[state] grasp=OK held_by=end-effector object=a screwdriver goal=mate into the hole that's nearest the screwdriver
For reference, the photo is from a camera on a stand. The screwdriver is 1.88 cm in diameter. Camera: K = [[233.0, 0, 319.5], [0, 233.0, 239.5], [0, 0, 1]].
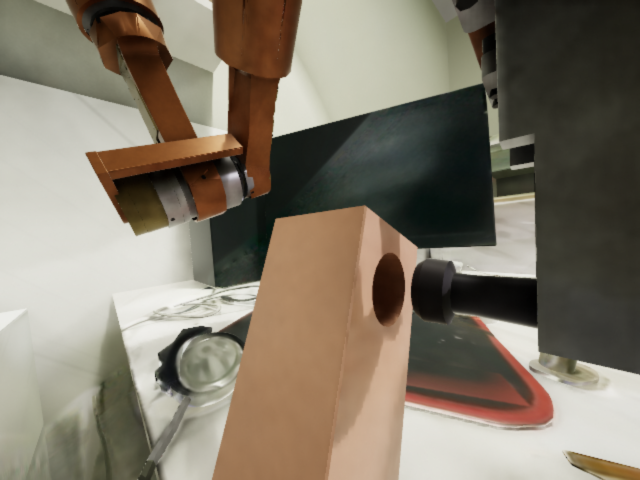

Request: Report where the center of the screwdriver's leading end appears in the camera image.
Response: (420,288)
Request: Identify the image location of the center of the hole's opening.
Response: (390,289)
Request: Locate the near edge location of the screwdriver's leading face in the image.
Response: (409,286)
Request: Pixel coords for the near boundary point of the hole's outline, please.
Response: (372,287)
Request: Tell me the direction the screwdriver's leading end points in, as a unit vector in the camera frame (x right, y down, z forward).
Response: [-0.75, 0.01, 0.66]
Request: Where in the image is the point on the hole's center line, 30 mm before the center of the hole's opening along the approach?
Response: (509,302)
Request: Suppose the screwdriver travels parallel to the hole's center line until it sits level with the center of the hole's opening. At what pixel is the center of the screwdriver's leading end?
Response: (393,285)
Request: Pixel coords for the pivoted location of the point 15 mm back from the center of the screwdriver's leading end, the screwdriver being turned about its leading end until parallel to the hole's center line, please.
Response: (478,294)
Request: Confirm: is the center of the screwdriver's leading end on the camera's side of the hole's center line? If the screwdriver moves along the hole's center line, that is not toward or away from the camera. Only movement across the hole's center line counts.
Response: no
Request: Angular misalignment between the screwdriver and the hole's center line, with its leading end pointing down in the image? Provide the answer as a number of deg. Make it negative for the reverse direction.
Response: -1
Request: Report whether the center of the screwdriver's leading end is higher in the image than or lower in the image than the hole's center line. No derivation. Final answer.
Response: higher
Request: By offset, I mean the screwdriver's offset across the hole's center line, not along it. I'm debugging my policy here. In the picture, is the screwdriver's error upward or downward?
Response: Upward
